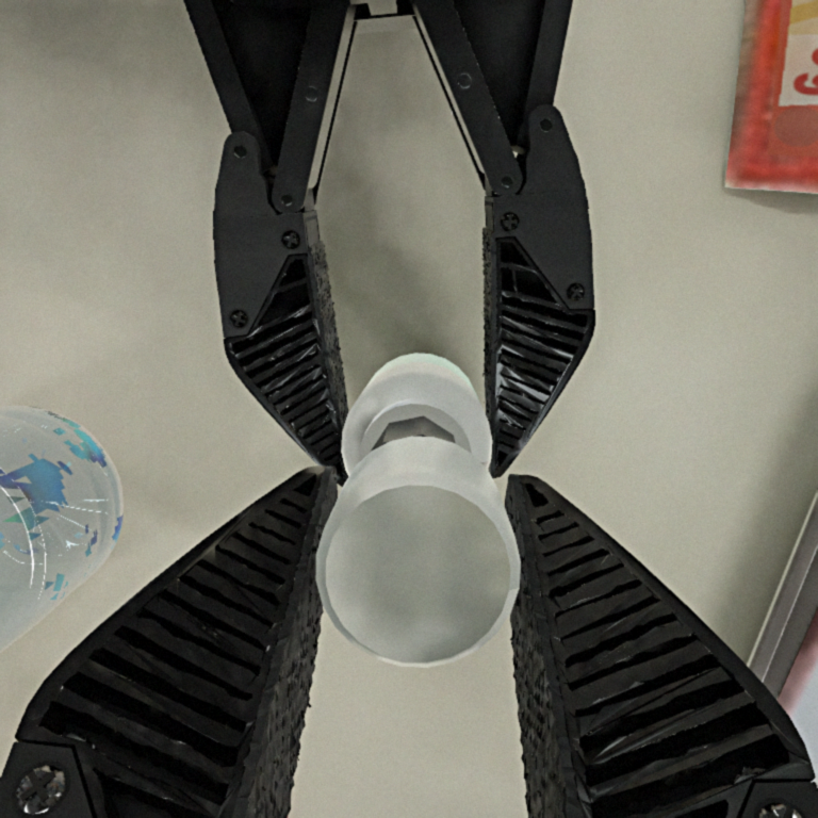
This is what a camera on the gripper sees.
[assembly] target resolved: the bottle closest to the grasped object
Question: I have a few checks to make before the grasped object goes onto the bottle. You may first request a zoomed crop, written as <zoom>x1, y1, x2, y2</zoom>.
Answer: <zoom>250, 330, 590, 670</zoom>
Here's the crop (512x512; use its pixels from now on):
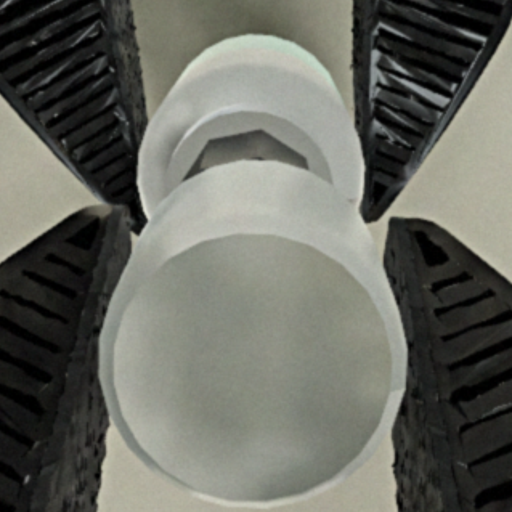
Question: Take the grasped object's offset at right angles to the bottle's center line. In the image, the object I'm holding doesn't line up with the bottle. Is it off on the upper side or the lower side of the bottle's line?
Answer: upper
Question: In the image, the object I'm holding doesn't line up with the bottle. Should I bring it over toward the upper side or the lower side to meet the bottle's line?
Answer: lower
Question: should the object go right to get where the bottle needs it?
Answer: no
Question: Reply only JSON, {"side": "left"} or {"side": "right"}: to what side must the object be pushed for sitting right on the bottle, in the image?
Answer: {"side": "left"}
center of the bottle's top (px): (244, 233)
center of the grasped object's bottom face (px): (255, 281)
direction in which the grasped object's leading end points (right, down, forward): [0.03, -0.14, 0.99]
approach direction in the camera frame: [0.03, -0.15, 0.99]
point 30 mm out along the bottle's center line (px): (238, 299)
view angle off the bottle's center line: 14°
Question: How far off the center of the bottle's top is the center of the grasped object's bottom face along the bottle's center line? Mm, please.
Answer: Unclear when looking along the axis: about 30 to 47 mm. A look from the side would help.
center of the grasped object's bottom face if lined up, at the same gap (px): (237, 306)
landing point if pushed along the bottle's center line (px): (259, 213)
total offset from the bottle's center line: 3.4 mm
